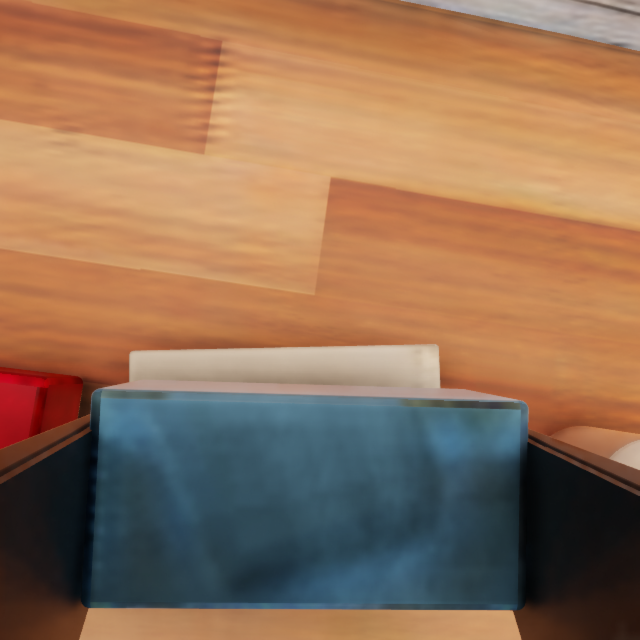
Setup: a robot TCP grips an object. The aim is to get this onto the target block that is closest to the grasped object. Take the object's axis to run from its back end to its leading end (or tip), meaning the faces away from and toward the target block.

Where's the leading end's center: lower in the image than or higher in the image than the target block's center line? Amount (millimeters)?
Lower, 6.7 mm

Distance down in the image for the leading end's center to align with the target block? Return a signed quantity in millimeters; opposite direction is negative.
-6.7

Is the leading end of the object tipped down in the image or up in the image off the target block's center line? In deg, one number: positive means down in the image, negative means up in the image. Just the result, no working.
-2

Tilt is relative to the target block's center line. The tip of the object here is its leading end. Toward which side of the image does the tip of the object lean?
Right

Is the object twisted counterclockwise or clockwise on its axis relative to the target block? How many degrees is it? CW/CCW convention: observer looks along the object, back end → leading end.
Clockwise, 3°

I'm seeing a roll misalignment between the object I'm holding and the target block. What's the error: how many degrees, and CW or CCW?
3° CW

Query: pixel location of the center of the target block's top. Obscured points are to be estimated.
x=290, y=422

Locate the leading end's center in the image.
x=303, y=463

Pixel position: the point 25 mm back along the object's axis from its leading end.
x=310, y=495

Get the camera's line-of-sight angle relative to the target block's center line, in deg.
6°

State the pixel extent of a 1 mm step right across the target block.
5.1

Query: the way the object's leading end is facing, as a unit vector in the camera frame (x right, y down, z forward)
[-0.07, 0.05, 1.00]

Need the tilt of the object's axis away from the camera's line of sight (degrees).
10°

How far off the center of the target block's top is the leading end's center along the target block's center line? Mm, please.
Unclear when looking along the axis: roughly 0 to 12 mm. A look from the side would help.

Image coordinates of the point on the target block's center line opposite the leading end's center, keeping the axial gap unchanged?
x=294, y=426

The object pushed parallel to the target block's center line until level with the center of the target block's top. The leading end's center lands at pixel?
x=298, y=457
